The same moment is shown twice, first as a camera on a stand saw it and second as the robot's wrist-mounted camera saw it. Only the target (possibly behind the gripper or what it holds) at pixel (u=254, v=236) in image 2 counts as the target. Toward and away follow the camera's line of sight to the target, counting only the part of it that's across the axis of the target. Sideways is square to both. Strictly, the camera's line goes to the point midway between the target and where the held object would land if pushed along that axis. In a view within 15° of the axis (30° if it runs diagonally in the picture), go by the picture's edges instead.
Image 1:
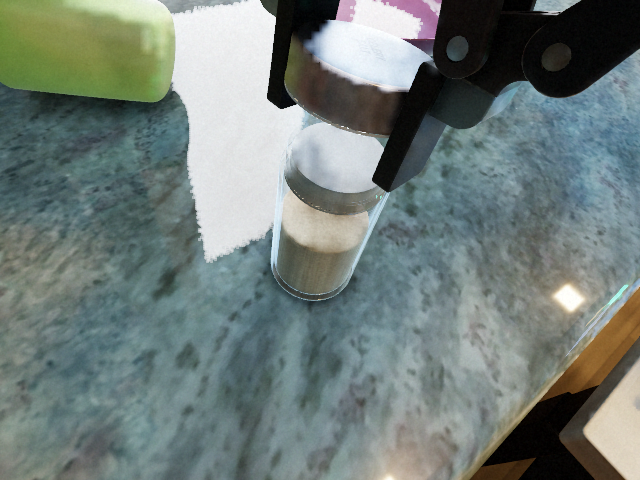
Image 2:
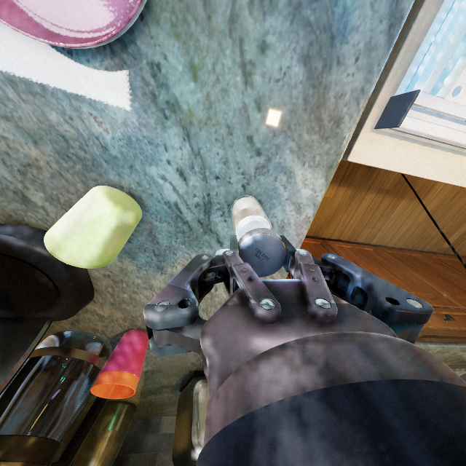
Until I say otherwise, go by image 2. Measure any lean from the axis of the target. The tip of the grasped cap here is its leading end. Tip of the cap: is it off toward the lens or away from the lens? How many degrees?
Away from the lens, 10°

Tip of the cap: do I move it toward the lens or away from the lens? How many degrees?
Toward the lens, 10°
